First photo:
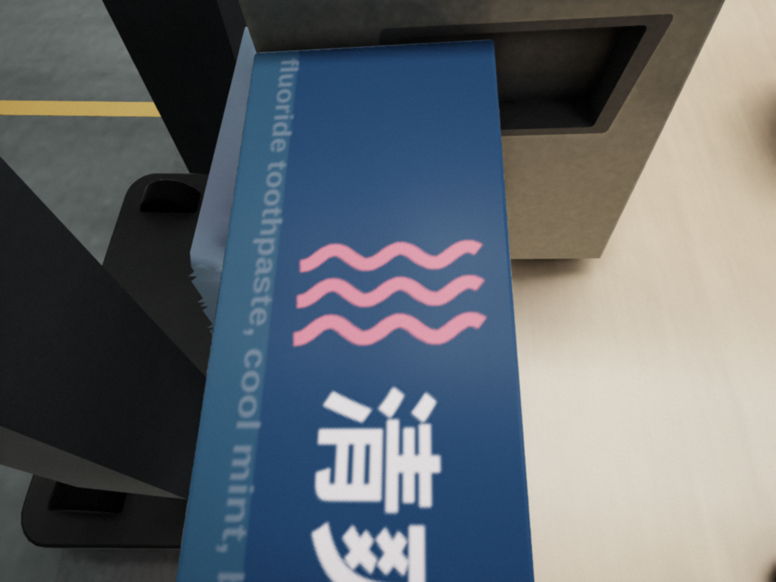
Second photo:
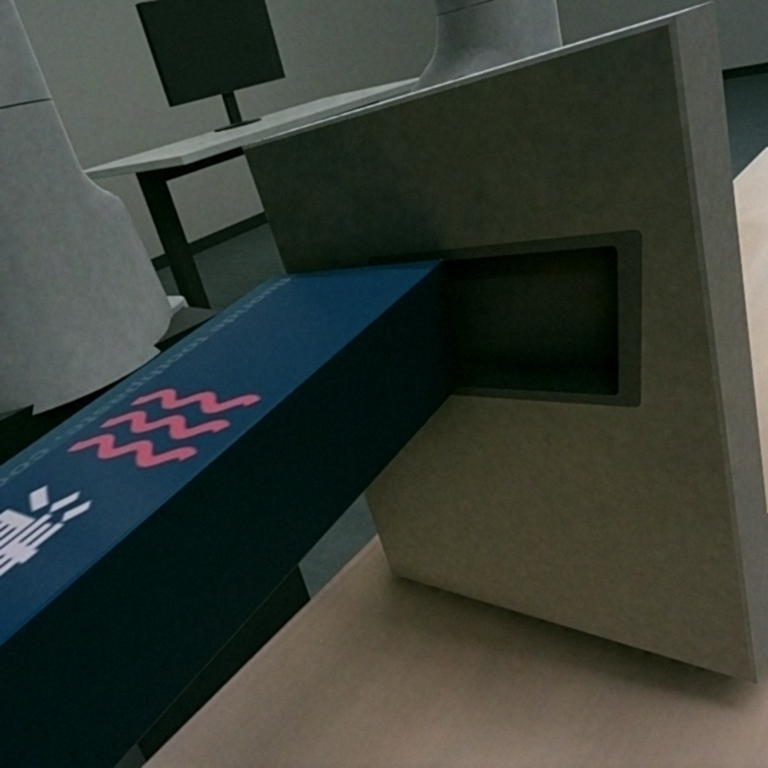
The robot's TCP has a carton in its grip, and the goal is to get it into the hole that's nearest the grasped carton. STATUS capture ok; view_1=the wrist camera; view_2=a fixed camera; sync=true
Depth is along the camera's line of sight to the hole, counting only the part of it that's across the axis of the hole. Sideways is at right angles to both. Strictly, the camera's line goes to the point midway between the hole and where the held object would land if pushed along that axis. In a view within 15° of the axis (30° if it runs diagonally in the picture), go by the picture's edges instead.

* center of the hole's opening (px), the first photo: (503, 85)
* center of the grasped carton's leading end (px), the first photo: (369, 92)
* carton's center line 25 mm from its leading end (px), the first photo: (364, 179)
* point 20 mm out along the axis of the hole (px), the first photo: (508, 148)
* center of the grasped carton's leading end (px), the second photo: (364, 323)
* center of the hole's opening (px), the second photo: (491, 326)
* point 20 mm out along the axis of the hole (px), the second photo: (435, 370)
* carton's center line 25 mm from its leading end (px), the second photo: (292, 381)
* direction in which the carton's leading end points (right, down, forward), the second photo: [0.58, -0.53, 0.62]
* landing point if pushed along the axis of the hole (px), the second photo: (373, 317)
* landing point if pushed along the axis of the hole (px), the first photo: (370, 82)
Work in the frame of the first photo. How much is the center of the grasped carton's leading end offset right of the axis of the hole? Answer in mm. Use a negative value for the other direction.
-32.0
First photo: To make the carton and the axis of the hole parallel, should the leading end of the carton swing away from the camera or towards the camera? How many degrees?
5° away
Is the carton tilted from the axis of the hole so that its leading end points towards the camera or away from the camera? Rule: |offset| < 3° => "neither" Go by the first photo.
towards
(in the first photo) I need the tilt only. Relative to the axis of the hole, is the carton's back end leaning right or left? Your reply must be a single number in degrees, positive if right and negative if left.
1
